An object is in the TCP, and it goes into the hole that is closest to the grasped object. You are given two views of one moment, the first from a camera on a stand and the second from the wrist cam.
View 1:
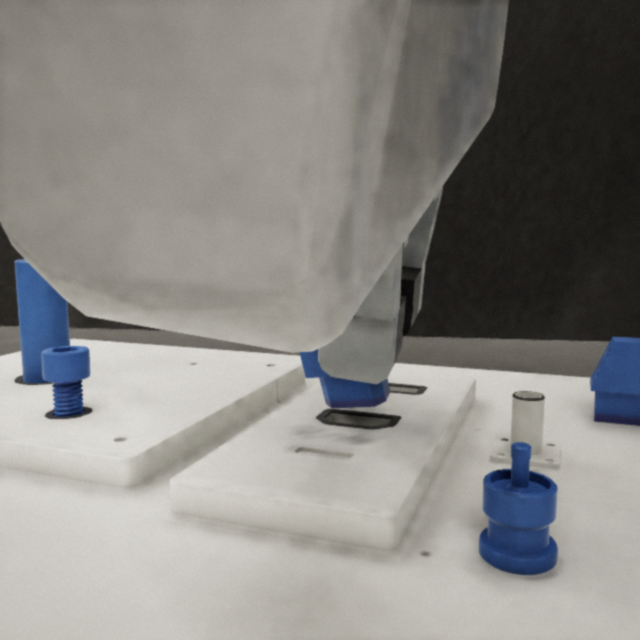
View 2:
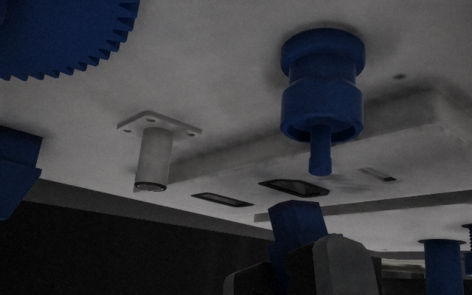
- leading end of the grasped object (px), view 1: [356, 400]
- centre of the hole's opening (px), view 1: [357, 419]
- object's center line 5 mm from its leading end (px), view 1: [353, 384]
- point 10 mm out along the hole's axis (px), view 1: [357, 384]
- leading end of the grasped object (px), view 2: [296, 205]
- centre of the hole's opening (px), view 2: [297, 188]
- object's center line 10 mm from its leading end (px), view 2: [304, 237]
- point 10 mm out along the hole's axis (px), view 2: [296, 220]
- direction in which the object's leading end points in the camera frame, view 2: [-0.20, -0.89, 0.42]
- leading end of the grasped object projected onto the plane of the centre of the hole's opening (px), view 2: [296, 188]
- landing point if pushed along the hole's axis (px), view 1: [356, 418]
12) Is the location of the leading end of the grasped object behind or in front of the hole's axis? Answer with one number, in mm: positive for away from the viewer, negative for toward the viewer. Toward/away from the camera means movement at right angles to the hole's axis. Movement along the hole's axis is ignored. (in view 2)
+0.5
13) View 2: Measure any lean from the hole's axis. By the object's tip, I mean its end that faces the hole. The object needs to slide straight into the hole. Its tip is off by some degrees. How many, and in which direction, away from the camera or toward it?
4 degrees, away from the camera.
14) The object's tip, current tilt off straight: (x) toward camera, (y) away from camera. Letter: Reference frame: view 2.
y
